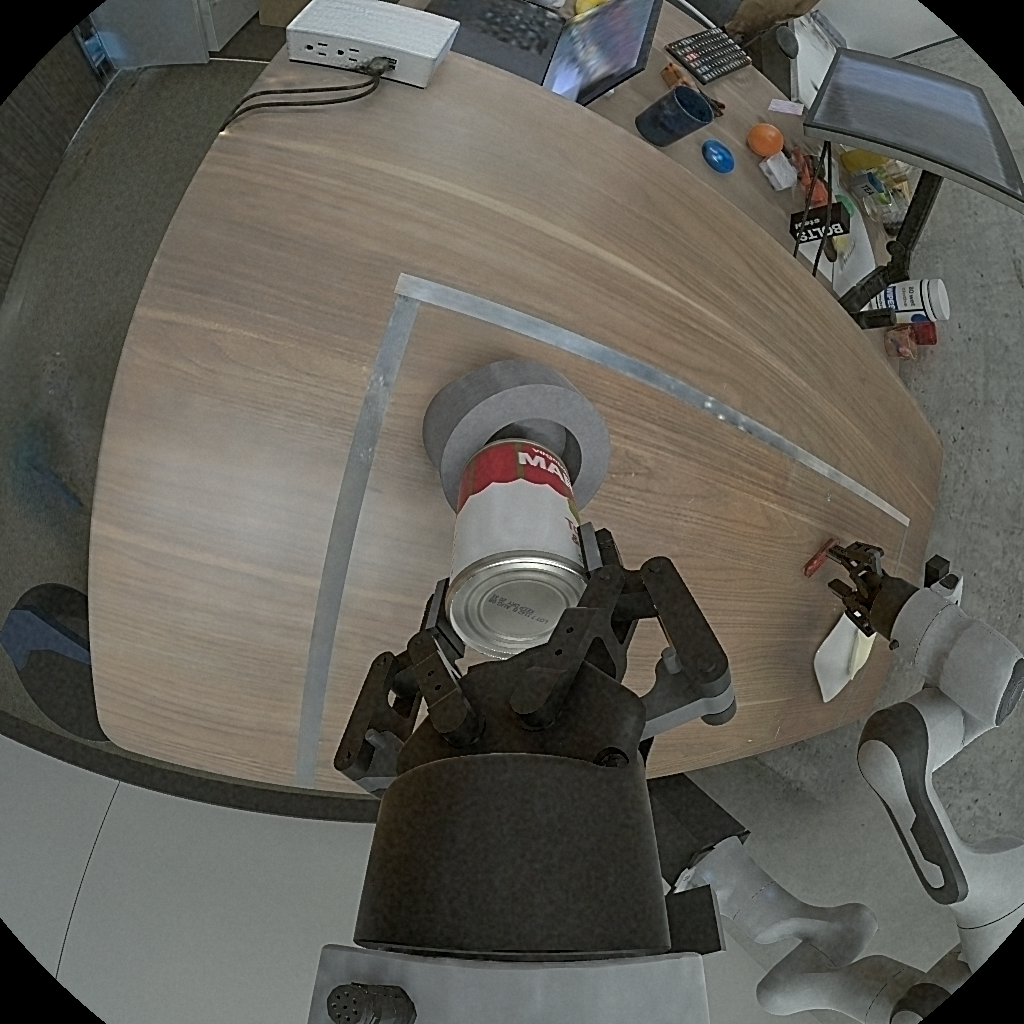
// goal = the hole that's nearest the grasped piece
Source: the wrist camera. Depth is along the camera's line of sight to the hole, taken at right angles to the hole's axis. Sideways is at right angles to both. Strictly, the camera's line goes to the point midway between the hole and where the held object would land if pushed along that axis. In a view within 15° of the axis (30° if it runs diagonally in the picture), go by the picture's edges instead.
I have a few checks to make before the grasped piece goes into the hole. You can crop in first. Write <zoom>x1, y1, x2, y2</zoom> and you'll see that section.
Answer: <zoom>390, 340, 690, 640</zoom>
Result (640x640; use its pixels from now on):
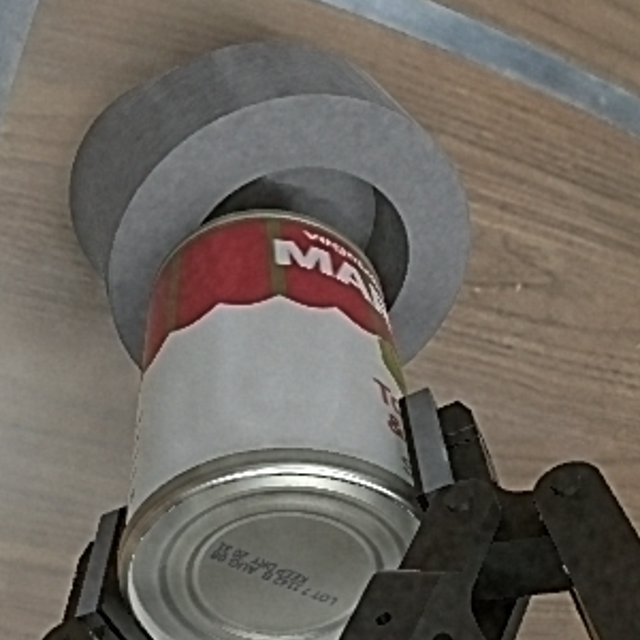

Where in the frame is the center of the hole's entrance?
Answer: (298,273)

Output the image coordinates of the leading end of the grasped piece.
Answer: (265,313)

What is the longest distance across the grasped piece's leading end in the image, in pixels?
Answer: 234 px

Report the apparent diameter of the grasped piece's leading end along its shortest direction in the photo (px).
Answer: 197 px

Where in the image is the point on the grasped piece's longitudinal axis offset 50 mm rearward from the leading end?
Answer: (273,426)

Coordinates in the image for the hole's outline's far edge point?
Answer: (336,355)

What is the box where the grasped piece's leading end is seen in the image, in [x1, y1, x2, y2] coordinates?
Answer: [149, 208, 383, 406]

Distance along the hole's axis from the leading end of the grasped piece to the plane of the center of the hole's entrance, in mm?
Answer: 7.8 mm

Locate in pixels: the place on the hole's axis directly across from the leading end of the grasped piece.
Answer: (305,287)

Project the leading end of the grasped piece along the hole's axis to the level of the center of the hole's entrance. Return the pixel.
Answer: (259,298)

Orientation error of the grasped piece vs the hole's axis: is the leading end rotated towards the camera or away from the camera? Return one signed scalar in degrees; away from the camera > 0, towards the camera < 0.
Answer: 6

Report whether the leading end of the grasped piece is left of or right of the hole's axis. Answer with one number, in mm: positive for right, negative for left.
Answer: -13.3

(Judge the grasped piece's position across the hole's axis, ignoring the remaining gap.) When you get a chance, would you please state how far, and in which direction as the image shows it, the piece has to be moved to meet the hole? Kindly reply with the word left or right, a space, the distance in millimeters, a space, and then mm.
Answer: right 13.3 mm

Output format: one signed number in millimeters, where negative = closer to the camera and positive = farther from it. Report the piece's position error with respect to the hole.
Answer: 2.0

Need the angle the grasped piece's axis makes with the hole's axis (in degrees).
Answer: 12°
